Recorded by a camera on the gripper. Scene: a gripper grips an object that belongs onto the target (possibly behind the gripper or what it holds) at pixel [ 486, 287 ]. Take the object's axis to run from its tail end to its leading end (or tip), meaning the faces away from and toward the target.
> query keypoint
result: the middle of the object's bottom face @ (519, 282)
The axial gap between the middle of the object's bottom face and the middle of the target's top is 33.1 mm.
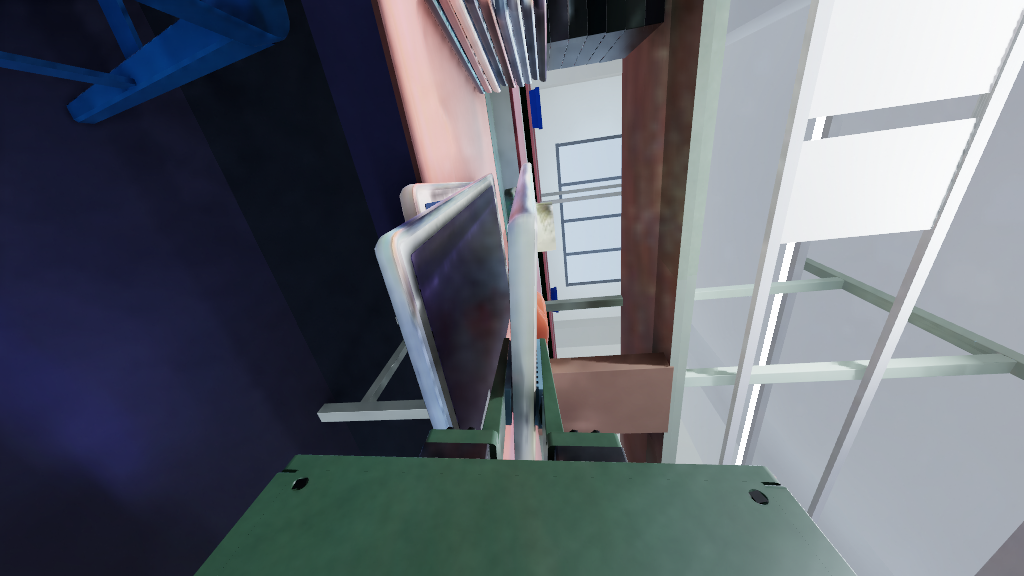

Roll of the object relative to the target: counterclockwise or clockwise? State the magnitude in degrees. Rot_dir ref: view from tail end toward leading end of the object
1° counterclockwise
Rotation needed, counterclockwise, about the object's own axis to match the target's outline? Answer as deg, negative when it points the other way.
-1
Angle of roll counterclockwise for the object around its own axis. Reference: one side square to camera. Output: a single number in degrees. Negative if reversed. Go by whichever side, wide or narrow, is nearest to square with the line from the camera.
24
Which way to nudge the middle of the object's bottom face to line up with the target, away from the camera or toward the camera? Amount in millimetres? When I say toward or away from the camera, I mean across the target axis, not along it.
Can't tell exactly from this view: somewhere between 4.0 mm toward and 15.0 mm away. A closer look or another angle would help.
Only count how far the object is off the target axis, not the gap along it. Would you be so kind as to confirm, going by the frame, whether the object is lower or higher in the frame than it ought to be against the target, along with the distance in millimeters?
Higher, 2.0 mm
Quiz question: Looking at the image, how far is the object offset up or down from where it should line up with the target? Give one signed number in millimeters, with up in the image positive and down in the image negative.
+2.0 mm
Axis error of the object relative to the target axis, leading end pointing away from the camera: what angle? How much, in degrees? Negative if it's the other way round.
-5
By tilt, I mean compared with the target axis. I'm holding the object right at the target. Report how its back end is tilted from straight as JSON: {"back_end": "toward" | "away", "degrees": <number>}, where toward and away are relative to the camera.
{"back_end": "away", "degrees": 5}
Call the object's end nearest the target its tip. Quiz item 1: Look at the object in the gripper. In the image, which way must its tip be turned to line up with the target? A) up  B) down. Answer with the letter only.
B
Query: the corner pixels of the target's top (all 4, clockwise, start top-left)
(391, 236), (493, 172), (513, 301), (474, 509)
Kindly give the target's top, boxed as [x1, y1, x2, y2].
[391, 172, 513, 509]
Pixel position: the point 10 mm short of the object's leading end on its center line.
(530, 282)
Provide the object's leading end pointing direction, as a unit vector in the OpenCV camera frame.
[-1.00, 0.00, 0.05]
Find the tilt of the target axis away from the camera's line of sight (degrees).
78
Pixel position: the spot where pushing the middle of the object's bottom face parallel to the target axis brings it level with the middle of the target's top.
(484, 285)
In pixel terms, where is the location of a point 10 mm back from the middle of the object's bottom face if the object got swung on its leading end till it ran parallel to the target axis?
(530, 281)
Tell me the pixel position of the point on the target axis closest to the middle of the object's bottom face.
(521, 284)
